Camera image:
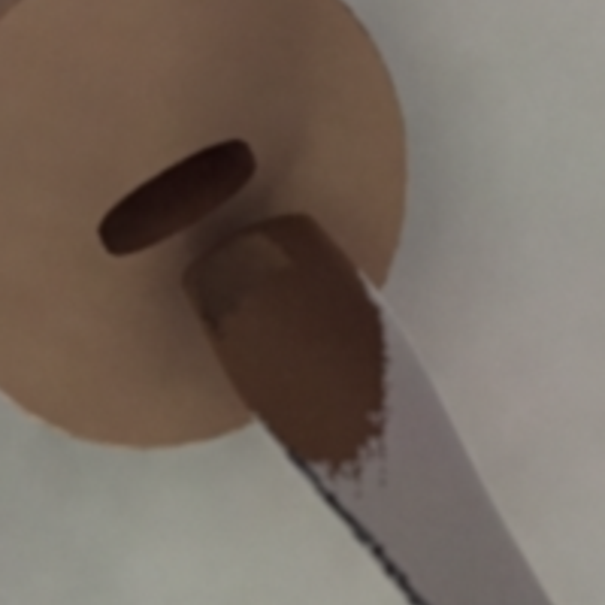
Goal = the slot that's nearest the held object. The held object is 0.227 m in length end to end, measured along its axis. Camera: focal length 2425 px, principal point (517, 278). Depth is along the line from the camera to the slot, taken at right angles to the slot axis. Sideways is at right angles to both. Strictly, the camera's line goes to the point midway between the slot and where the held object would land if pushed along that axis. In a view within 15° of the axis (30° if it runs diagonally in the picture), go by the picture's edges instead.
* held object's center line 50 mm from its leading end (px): (341, 388)
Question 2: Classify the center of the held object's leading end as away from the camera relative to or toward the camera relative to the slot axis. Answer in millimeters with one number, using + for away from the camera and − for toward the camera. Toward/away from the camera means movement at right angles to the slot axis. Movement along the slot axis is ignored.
+9.4
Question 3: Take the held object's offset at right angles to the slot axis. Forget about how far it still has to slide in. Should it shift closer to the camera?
Yes
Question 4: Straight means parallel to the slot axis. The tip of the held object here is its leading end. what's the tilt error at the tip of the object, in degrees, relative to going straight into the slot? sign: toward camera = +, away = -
-9°
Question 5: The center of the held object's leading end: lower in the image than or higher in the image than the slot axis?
lower
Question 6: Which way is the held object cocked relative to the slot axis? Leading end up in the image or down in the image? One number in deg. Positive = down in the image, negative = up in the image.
-10
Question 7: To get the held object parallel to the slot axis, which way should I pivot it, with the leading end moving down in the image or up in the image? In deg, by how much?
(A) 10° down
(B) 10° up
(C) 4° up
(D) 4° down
A
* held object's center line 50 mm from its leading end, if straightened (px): (436, 344)
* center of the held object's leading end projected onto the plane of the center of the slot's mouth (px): (232, 242)
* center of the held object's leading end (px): (243, 247)
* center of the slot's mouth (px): (178, 197)
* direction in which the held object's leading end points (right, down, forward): [-0.31, -0.31, 0.90]
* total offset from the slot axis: 9.6 mm
